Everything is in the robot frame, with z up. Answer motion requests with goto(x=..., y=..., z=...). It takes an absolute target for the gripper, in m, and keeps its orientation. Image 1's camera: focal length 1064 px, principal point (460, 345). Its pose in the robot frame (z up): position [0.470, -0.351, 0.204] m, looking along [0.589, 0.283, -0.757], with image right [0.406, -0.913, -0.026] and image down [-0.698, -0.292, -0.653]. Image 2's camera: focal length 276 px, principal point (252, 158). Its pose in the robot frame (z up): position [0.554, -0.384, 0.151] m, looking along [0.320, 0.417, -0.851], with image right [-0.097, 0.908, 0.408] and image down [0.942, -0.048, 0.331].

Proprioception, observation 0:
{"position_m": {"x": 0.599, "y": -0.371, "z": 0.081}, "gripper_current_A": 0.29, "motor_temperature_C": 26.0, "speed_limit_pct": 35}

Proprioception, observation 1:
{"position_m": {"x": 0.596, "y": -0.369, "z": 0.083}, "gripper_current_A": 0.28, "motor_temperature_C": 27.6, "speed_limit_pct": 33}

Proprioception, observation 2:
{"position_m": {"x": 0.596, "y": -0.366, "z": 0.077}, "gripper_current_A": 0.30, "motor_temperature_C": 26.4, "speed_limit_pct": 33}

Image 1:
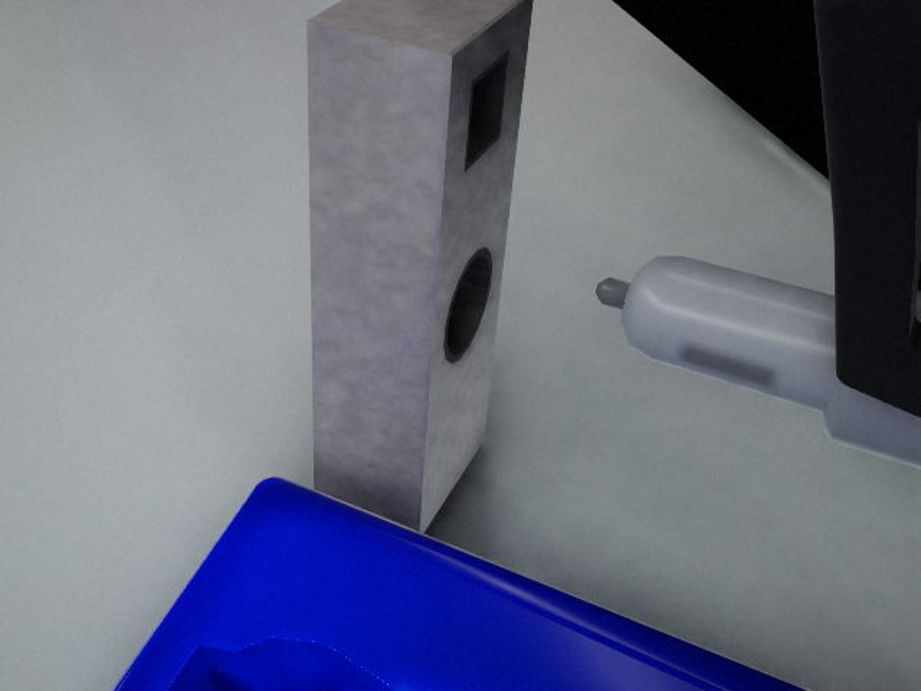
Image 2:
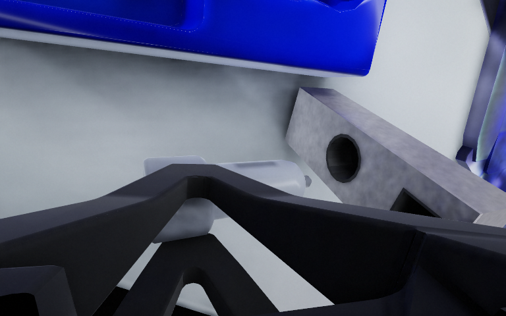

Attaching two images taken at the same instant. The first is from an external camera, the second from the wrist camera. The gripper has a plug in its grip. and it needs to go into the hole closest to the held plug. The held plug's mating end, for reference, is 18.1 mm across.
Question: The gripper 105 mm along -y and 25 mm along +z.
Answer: goto(x=0.596, y=-0.471, z=0.102)
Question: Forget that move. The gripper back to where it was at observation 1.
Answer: goto(x=0.596, y=-0.369, z=0.083)
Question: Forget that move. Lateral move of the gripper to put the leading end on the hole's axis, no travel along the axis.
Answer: goto(x=0.591, y=-0.366, z=0.069)
